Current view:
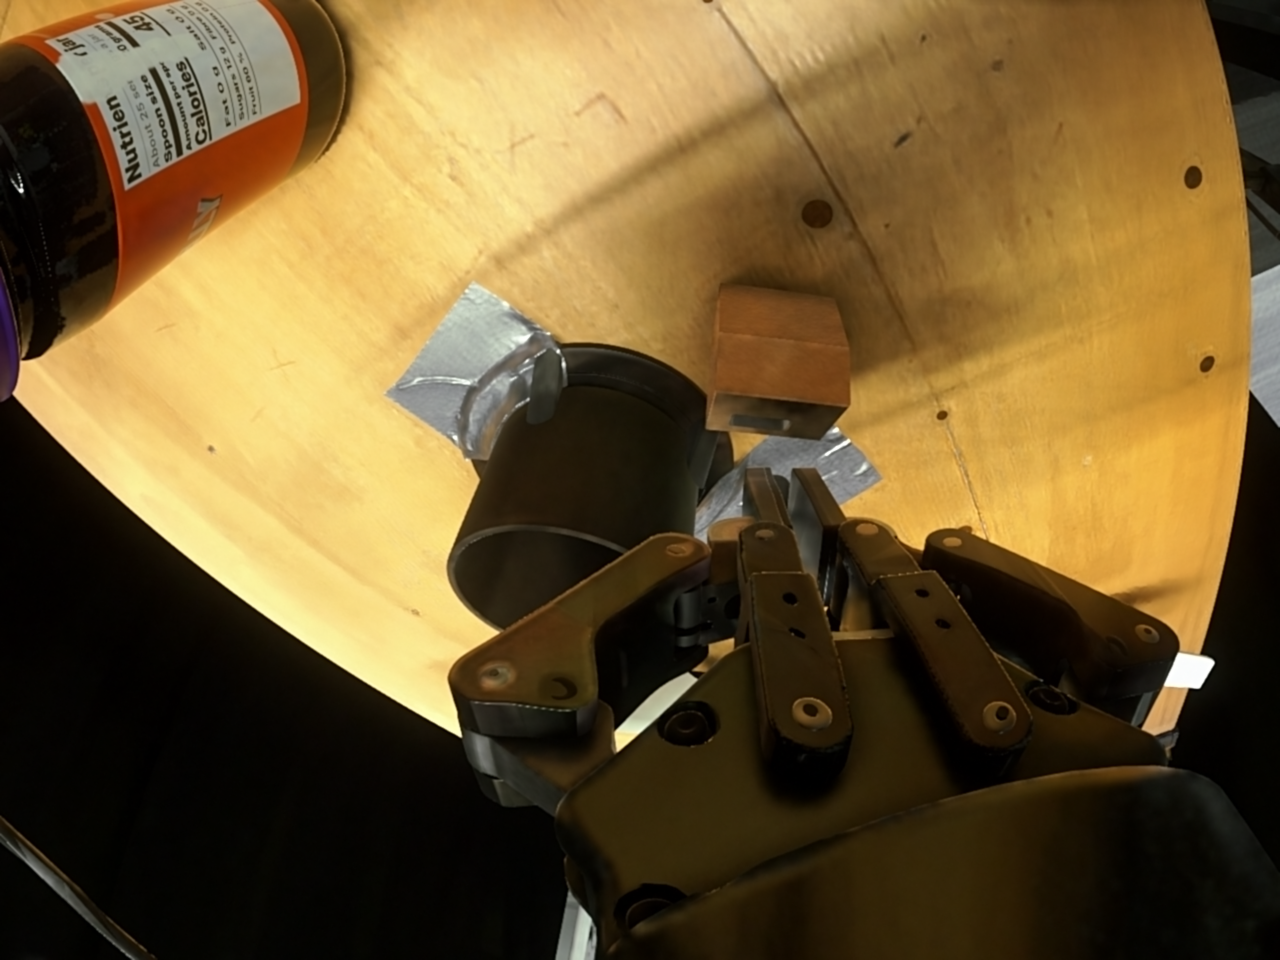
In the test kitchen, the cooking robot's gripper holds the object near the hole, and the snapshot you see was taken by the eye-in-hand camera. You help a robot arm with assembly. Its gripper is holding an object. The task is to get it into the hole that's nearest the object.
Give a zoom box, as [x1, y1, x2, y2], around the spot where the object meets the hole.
[710, 360, 880, 530]
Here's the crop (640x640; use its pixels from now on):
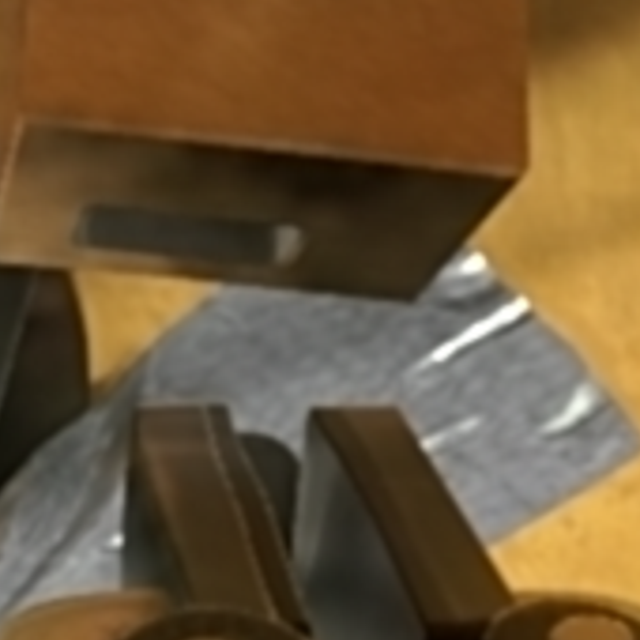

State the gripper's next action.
Swing the object's rear end 5° left, pivoting on its leading end. Roll it 9° counterclockwise, as seen from its rear end. Move the object 5 mm left and 6 mm closer to the camera. Then push it straight in.
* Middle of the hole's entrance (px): (189, 237)
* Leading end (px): (240, 435)
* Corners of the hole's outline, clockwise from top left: (95, 206), (303, 228), (278, 266), (79, 245)
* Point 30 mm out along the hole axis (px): (168, 623)
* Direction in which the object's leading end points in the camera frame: [0.01, -0.96, 0.27]
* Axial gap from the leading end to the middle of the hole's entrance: 14 mm
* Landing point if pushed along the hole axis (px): (247, 263)
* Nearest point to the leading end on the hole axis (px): (181, 413)
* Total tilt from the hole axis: 5°
